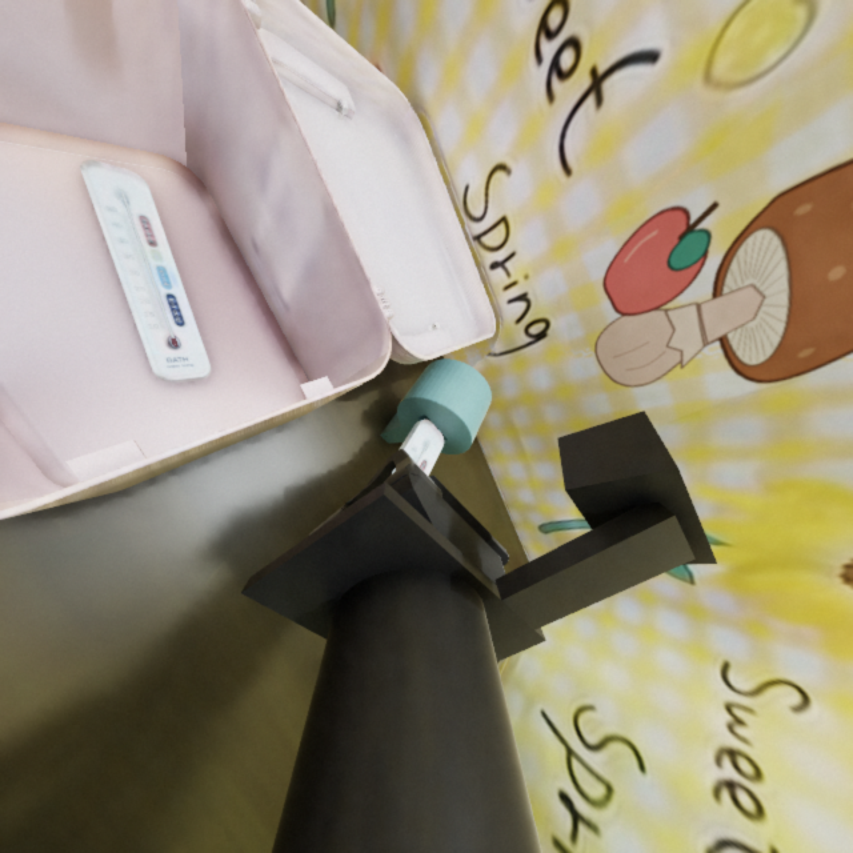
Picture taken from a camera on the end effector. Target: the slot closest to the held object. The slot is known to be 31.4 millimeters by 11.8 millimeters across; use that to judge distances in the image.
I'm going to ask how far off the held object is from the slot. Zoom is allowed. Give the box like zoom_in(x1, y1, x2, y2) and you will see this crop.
zoom_in(360, 350, 500, 490)
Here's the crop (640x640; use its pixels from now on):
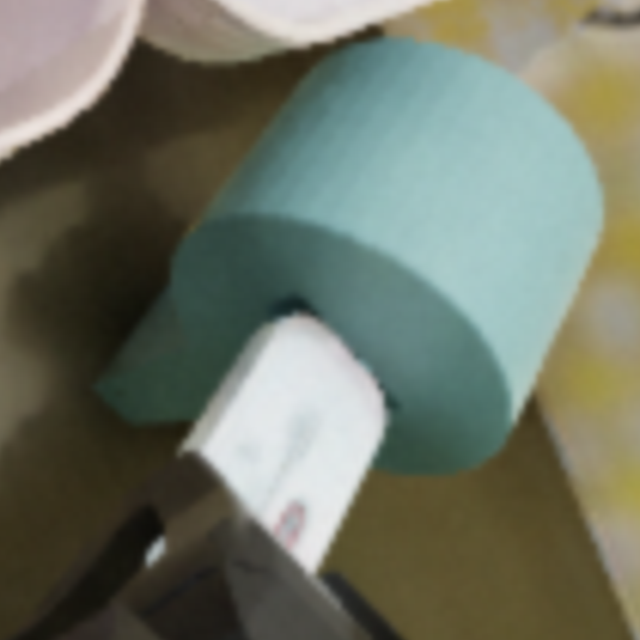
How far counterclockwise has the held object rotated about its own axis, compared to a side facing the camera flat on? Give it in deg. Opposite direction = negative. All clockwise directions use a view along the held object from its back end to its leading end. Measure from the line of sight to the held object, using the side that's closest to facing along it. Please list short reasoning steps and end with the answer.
Across its leading end, its midline runs from [296, 315] to [370, 396]
Square to the camera, that would run from [282, 327] to [385, 385]
So it's rolled about 28° clockwise
So: -28
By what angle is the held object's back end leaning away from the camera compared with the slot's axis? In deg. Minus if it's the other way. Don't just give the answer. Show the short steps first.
If it were straight, the held object would be seen about 58° from end-on
It's seen about 53° from end-on
Its back end leans 58 - 53 = 5° toward the camera, so its leading end points away from the camera
So: -5
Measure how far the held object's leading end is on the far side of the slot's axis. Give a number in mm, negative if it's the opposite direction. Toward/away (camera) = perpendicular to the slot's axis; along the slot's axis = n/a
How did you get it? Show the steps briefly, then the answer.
Leading end at [333, 356], slot at [332, 358]
Gap along the axis ≈ 0.8 mm
Pushed straight in, it lands at [335, 353]
Its miss has a component of 5.8 px toward the camera
Scale that way ≈ 2.89 px/mm
Offset = 5.8 / 2.89 = 2.0 mm
So: -2.0
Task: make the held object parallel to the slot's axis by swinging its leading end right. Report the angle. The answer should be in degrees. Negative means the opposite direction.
1
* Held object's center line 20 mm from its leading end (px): [289, 435]
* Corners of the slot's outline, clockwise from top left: [259, 305], [300, 293], [404, 409], [361, 416]
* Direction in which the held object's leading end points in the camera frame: [0.40, -0.69, 0.60]
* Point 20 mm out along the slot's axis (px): [283, 439]
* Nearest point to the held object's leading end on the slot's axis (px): [330, 361]
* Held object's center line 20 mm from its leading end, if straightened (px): [284, 438]
